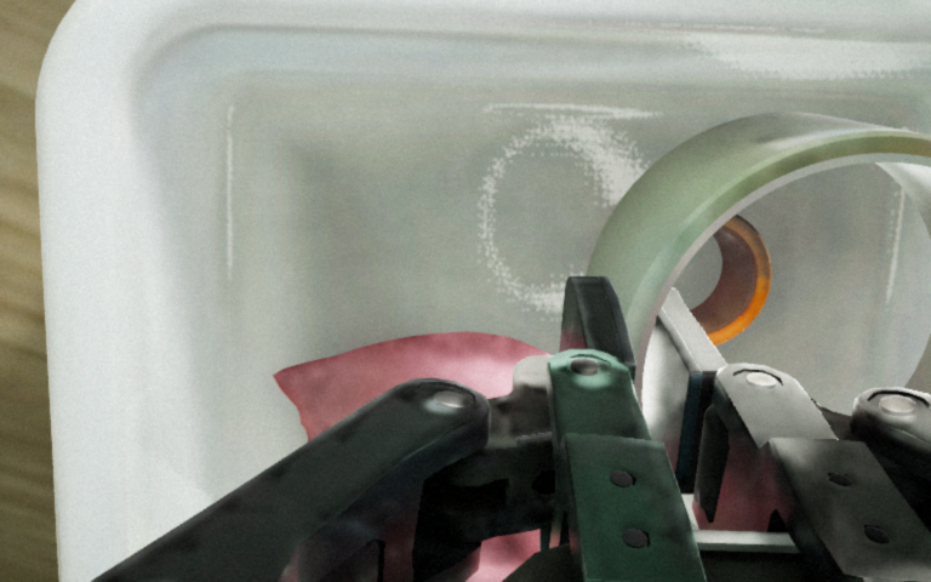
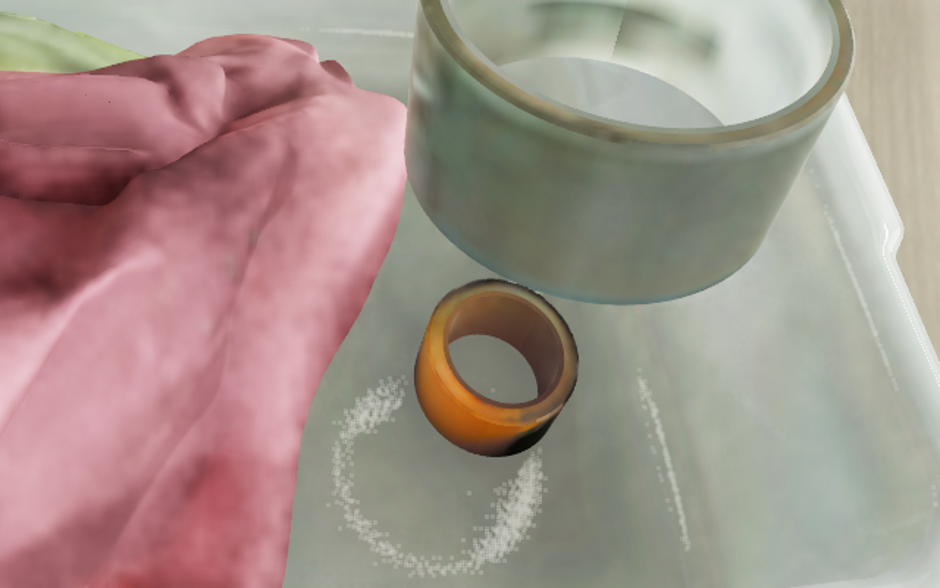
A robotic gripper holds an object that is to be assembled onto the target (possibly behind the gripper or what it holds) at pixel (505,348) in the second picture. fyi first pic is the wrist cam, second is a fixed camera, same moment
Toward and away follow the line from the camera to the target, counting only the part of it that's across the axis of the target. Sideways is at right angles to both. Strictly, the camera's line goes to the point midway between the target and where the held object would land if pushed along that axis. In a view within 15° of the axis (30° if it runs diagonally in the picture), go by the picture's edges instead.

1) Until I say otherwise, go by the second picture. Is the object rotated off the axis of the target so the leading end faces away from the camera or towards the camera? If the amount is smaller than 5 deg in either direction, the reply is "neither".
neither
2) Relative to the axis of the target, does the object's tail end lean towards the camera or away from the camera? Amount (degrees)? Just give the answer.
3 deg away
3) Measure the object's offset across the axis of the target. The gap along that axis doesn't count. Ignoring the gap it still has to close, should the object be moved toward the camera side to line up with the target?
Yes
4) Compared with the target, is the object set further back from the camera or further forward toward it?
Further back
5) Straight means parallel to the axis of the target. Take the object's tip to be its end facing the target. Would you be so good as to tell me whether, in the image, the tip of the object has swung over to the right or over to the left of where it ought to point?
It has swung 7° over to the right.
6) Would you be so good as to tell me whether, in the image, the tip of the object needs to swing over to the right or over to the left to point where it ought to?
It needs to swing 7° over to the left.
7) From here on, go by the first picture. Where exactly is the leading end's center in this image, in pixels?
(769, 309)
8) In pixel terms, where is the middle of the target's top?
(697, 278)
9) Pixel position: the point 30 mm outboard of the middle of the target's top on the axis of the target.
(739, 298)
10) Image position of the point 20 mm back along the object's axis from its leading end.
(802, 337)
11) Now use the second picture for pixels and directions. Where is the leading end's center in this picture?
(590, 161)
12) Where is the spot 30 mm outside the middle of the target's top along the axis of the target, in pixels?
(532, 292)
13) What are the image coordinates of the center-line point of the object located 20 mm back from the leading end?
(610, 95)
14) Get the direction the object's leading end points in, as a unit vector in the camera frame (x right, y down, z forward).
[-0.11, 0.61, 0.79]
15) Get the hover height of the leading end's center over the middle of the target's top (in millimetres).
70.1
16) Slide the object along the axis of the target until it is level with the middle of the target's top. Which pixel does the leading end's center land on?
(516, 314)
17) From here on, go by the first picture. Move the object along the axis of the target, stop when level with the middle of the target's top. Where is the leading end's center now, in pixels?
(663, 260)
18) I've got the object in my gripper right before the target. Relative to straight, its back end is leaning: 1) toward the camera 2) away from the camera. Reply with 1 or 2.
1
